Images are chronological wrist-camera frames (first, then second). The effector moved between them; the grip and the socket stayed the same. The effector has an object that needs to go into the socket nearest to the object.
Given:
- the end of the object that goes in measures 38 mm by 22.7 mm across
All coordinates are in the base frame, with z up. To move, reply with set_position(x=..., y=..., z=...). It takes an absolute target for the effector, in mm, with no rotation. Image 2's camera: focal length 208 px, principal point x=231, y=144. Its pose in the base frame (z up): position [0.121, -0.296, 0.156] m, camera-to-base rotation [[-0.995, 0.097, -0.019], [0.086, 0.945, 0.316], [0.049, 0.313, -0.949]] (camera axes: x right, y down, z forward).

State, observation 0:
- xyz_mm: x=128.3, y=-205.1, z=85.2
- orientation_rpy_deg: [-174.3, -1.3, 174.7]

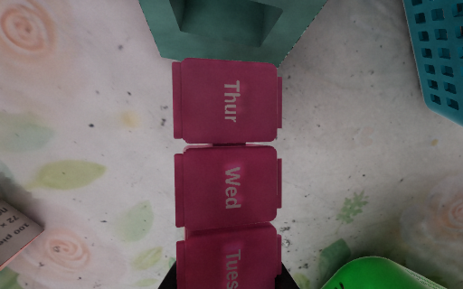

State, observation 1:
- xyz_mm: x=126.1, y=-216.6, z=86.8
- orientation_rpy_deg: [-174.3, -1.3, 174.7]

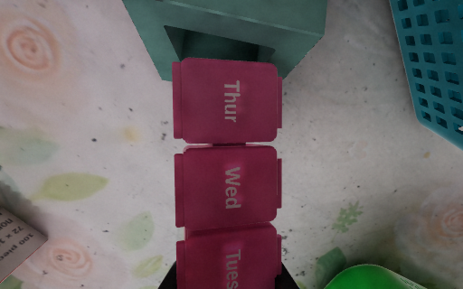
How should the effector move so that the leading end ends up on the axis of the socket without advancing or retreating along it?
set_position(x=129.2, y=-216.6, z=85.1)
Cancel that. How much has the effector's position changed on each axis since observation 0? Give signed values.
x=-2.2, y=-11.5, z=1.6
